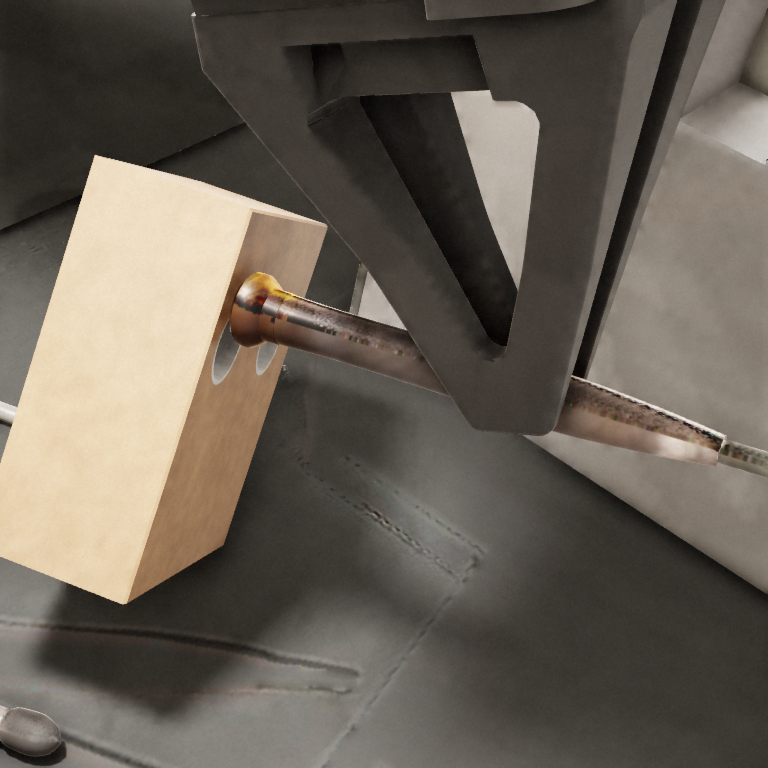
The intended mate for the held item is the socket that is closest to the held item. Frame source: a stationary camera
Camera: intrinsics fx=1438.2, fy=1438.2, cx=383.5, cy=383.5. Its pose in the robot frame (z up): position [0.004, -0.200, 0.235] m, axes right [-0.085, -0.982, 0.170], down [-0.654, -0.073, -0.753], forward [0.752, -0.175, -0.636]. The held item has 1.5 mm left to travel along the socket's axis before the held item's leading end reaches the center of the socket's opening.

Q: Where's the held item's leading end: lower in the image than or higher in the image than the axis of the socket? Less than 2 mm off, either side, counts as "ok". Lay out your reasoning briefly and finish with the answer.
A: Leading end at (244,306), socket at (230,343)
Gap along the axis ≈ 1.5 mm
Pushed straight in, it lands at (236,304)
Its miss has a component of 38.9 px toward the top of the picture
Scale that way ≈ 5.5 px/mm
Offset = 38.9 / 5.5 = 7.1 mm
=> Higher
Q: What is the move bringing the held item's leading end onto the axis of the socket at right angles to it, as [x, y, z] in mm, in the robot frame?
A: [-0.6, 0.3, -8.6]
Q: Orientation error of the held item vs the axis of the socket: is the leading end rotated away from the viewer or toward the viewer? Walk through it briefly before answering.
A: If it were straight, the held item would be seen about 75° from end-on
It's seen about 62° from end-on
Its back end leans 75 - 62 = 13° toward the viewer, so its leading end points away from the viewer
=> Away
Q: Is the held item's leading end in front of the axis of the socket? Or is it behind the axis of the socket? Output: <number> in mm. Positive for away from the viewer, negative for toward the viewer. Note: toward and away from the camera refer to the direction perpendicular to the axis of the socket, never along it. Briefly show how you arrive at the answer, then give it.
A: Leading end at (244,306), socket at (230,343)
Gap along the axis ≈ 1.5 mm
Pushed straight in, it lands at (236,304)
Its miss has a component of 7.0 px toward the viewer
Scale that way ≈ 1.41 px/mm
Offset = 7.0 / 1.41 = 5.0 mm
=> -5.0
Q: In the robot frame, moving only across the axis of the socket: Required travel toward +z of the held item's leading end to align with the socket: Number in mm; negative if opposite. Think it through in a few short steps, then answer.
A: Move toward the bottom of the picture ≈ 7.1 mm, along [-0.58, 0.26, -0.77]
Move away from the viewer ≈ 5.0 mm, along [0.70, -0.31, -0.64]
z: 7.1 × -0.77 + 5.0 × -0.64 = -8.7 mm
=> -8.7
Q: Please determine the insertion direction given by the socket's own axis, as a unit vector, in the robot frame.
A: [0.41, 0.91, 0.00]
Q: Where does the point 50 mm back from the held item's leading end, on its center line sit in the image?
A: (499,384)
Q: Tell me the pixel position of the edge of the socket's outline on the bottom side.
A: (216,380)
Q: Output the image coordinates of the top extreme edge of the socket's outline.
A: (243,305)
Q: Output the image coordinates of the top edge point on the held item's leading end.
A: (255,270)
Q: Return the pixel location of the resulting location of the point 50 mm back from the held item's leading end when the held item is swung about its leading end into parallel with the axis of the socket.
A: (506,399)
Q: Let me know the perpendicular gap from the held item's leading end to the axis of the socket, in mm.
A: 8.6 mm
